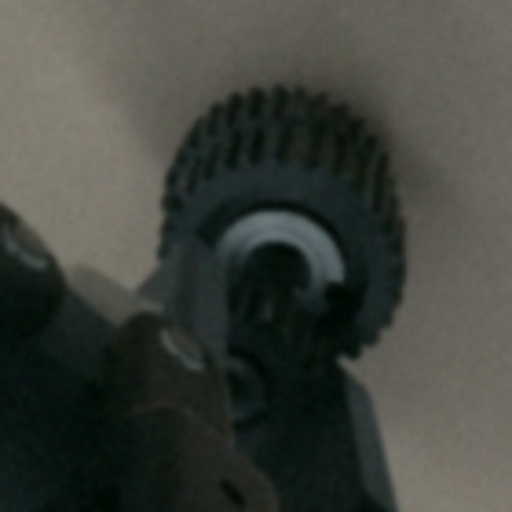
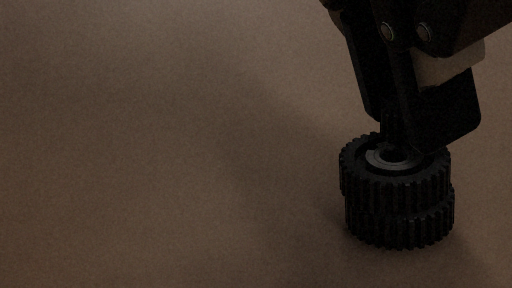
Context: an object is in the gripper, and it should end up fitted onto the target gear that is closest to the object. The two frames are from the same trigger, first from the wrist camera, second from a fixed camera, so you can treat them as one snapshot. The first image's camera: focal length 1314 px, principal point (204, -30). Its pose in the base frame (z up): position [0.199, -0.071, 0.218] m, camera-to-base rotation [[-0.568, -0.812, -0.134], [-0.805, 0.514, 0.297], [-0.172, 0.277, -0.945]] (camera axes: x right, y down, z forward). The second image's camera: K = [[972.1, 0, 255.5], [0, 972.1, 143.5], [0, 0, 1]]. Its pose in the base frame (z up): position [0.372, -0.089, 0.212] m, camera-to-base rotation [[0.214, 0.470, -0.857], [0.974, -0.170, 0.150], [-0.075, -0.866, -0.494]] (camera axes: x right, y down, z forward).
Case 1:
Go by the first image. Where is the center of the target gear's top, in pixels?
(278, 270)
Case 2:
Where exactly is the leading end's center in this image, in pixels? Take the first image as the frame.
(240, 346)
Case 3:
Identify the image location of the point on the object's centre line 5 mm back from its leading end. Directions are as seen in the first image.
(234, 367)
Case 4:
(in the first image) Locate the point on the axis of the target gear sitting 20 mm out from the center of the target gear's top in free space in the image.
(257, 355)
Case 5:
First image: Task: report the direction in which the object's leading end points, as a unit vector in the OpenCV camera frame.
[0.18, -0.28, 0.94]
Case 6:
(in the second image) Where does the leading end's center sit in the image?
(417, 132)
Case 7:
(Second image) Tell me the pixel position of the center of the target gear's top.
(394, 155)
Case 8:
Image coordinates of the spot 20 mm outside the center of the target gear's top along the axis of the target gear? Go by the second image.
(393, 94)
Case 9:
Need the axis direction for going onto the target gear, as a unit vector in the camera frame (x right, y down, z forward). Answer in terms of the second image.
[0.08, 0.87, 0.49]
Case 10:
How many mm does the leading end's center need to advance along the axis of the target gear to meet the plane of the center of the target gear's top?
2.8 mm
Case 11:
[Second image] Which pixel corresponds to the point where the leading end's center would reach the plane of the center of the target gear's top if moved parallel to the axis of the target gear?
(417, 140)
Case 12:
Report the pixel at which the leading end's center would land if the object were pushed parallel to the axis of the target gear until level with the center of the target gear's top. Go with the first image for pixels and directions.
(243, 334)
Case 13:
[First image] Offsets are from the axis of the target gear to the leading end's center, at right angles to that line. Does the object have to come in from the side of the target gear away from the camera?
Yes
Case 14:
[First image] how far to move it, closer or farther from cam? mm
closer, 10.6 mm
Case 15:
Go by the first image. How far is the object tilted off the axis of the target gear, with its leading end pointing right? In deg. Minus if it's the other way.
0
